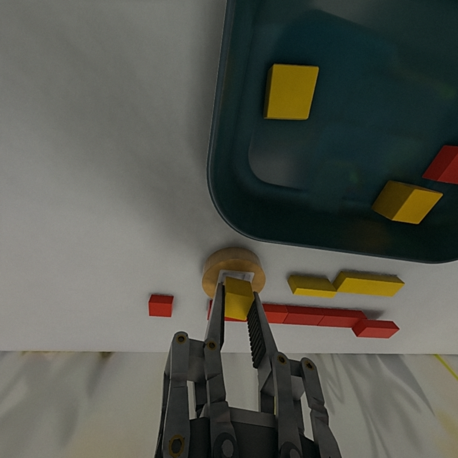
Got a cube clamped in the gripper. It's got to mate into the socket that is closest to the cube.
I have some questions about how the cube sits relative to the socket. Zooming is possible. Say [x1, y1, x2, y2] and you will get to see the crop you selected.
[190, 250, 290, 350]
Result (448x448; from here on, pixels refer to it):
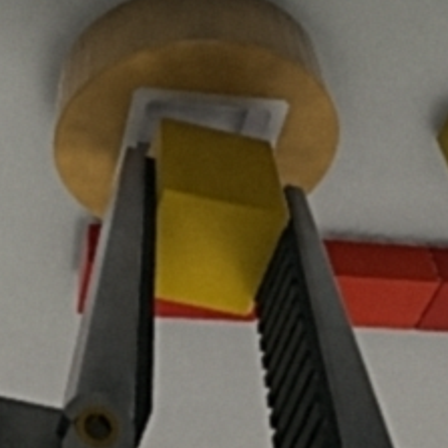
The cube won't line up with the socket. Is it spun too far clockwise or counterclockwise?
It's spun 6° too far clockwise.
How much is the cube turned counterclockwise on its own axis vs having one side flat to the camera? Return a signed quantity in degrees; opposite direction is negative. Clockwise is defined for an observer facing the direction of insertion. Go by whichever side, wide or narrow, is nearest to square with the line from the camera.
-21
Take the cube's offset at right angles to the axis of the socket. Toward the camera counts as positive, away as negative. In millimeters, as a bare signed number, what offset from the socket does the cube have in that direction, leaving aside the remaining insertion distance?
-2.2
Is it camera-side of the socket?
No.
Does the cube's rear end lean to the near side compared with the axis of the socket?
yes
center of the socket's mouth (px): [197, 150]
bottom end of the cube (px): [199, 175]
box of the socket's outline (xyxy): [126, 98, 273, 197]
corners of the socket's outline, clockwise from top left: [147, 98], [273, 110], [243, 197], [126, 188]
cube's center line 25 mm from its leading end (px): [206, 250]
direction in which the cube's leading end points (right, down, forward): [-0.03, -0.33, 0.94]
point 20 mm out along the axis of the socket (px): [204, 218]
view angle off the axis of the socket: 49°
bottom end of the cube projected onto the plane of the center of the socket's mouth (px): [197, 156]
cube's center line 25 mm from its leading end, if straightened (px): [209, 266]
